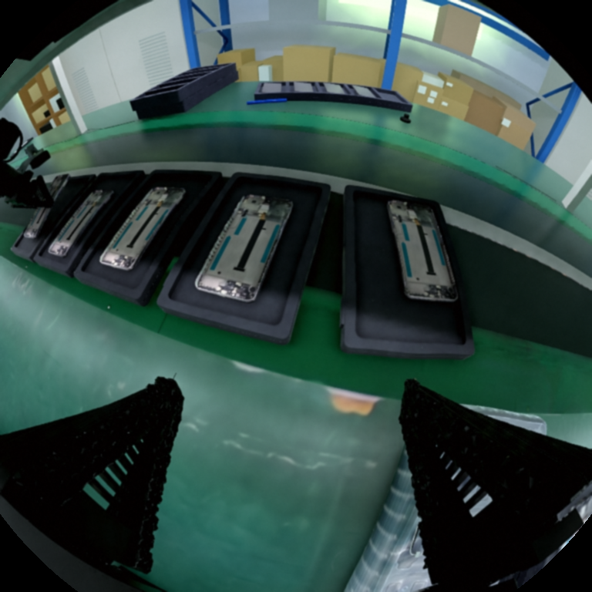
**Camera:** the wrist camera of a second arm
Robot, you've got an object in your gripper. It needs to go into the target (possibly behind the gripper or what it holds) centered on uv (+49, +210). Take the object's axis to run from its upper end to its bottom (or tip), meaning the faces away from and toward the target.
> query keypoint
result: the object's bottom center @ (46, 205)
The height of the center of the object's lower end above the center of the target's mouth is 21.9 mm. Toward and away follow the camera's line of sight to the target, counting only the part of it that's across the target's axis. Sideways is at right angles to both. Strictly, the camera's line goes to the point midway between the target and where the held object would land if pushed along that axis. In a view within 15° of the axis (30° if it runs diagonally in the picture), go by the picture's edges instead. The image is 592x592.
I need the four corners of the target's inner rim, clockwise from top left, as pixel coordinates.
(66, 179), (90, 176), (30, 252), (13, 246)
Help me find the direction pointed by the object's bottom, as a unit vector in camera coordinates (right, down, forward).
[0.03, 0.29, 0.96]
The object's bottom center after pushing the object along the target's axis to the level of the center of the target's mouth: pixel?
(51, 212)
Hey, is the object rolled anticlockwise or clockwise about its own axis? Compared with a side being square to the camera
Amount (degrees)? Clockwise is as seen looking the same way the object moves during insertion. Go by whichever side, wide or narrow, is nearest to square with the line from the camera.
14.5 degrees anticlockwise
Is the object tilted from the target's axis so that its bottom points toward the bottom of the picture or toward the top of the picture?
up
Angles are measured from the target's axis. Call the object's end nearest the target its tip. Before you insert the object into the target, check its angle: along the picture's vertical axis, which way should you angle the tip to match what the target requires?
Down
